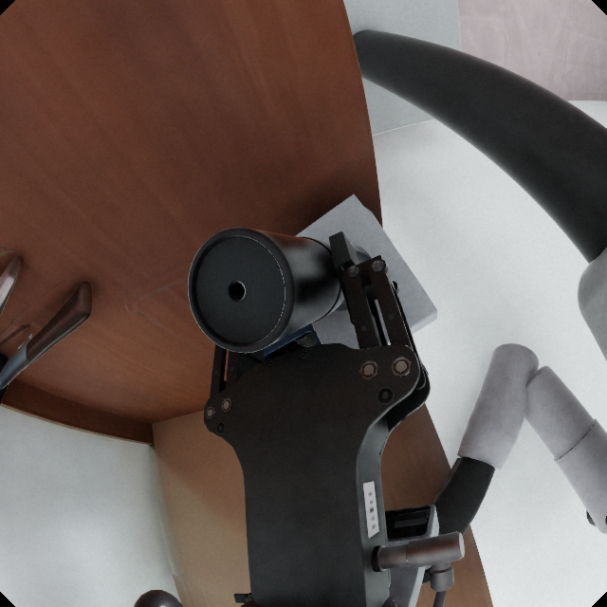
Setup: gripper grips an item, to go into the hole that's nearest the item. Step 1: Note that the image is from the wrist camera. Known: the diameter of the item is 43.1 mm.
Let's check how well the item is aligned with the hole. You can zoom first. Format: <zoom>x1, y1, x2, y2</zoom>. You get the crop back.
<zoom>180, 130, 420, 370</zoom>
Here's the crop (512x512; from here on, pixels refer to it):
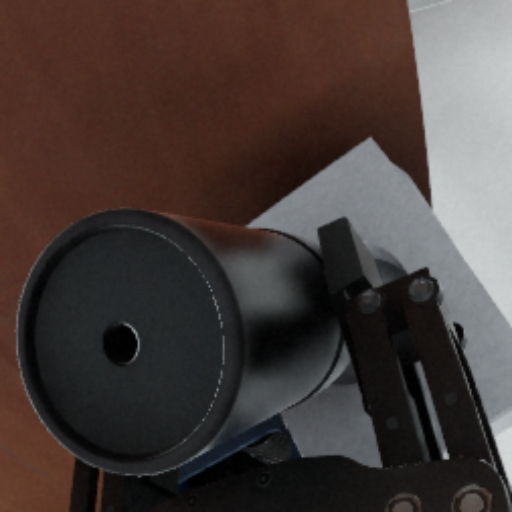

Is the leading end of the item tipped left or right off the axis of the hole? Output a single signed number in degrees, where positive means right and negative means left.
-4

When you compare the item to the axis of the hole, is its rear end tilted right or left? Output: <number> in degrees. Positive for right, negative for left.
4

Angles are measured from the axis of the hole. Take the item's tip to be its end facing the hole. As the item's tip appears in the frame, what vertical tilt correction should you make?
Tip tilted down

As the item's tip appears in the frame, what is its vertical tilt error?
Tip tilted up

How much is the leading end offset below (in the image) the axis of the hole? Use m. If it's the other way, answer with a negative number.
0.0084

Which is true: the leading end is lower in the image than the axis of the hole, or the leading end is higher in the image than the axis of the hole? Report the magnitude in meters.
Lower, 0.0084 m

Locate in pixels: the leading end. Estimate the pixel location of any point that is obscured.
(277, 318)

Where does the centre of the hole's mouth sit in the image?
(341, 310)

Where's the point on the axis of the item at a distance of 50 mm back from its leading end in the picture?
(189, 332)

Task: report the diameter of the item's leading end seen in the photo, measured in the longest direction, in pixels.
168 px

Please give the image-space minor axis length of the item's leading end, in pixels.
158 px

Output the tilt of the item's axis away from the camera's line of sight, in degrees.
19°

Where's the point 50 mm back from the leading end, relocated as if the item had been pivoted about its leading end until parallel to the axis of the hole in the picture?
(167, 253)

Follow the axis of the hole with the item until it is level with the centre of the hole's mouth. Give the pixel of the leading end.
(315, 340)

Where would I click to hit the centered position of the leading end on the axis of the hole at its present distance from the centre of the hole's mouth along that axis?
(307, 282)
